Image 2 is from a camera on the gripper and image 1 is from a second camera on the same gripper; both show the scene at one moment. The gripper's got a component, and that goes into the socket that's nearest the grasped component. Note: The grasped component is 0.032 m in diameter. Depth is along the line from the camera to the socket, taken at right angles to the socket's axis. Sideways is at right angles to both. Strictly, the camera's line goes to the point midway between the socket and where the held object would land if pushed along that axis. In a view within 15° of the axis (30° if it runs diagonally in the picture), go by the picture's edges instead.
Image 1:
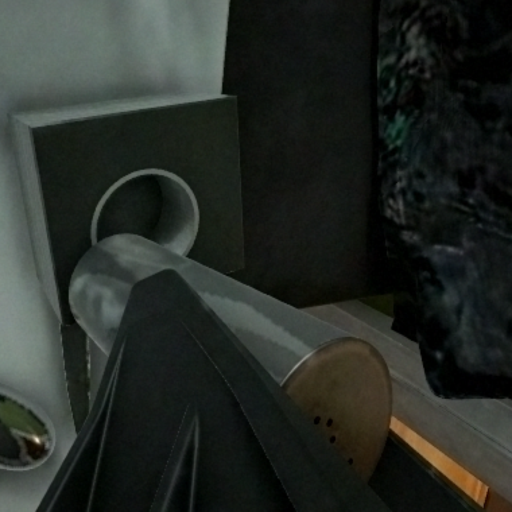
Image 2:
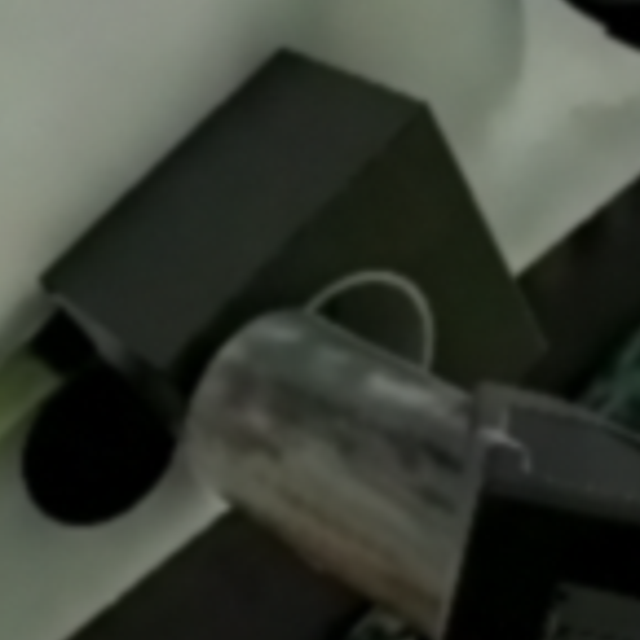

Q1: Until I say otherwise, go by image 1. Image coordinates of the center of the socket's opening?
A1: (147, 226)
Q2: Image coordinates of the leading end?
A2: (120, 286)
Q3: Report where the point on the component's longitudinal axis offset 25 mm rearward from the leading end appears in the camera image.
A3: (161, 316)
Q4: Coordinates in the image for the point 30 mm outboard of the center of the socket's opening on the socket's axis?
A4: (196, 261)
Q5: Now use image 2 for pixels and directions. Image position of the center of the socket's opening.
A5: (351, 373)
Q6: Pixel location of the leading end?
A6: (265, 404)
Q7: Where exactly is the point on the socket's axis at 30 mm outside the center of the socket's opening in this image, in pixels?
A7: (475, 452)
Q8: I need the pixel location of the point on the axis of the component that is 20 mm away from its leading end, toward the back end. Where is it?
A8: (356, 459)
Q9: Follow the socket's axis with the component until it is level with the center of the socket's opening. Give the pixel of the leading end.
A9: (255, 397)
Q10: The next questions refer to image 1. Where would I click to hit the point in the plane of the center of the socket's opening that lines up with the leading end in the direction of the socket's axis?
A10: (117, 282)
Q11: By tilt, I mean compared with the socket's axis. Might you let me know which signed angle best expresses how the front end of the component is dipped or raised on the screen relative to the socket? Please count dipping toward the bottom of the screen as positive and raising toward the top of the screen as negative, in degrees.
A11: +6°
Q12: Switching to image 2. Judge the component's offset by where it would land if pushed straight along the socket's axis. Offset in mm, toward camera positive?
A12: 15.2 mm
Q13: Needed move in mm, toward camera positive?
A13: -15.2 mm
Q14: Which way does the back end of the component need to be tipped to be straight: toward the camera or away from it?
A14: The back end needs to be tipped toward the camera.
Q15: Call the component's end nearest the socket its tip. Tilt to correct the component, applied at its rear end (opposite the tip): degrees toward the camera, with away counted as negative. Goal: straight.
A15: 5°
